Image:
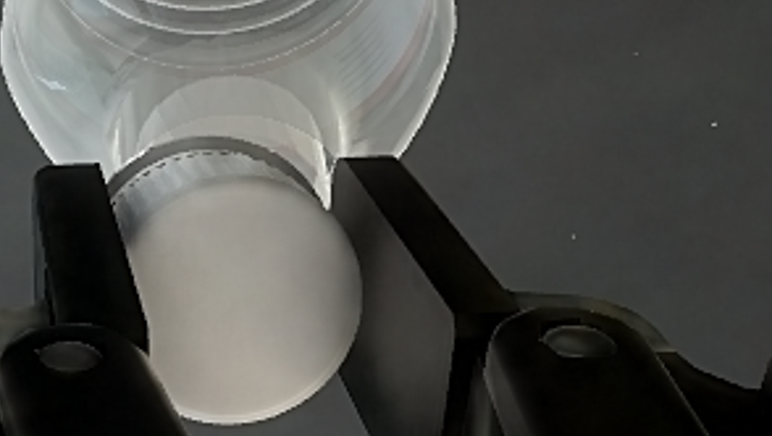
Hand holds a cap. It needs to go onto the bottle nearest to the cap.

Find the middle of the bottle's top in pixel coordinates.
(232, 217)

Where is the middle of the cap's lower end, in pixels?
(202, 259)

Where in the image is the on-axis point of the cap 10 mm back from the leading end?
(221, 285)

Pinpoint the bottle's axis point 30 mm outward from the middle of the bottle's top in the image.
(242, 381)

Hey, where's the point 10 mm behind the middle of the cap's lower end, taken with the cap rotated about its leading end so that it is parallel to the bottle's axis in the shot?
(204, 315)

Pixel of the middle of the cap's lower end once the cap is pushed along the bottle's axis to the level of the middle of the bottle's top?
(200, 191)

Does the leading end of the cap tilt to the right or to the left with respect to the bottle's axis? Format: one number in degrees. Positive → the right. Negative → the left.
-10

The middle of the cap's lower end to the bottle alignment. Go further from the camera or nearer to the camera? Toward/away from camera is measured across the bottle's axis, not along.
Further

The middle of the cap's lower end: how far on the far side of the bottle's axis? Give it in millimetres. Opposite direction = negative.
-3.6

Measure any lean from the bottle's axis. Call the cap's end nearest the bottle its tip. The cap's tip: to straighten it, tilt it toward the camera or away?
Toward, by 18°.
